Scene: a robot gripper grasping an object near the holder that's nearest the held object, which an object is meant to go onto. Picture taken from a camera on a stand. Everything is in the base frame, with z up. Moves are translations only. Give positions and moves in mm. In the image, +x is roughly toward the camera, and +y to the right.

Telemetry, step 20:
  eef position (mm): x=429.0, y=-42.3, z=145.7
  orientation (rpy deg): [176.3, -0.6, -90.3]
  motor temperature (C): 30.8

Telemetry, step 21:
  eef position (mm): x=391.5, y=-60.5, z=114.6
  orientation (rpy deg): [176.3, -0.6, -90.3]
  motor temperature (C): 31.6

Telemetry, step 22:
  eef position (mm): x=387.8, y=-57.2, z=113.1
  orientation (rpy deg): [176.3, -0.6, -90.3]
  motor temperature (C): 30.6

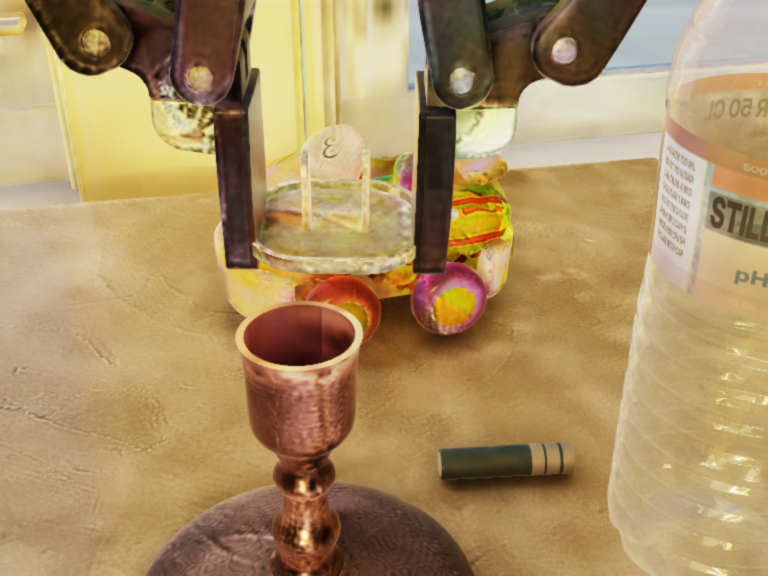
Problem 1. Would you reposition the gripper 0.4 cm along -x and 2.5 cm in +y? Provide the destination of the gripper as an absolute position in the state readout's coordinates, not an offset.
x=383.8, y=-32.2, z=113.1
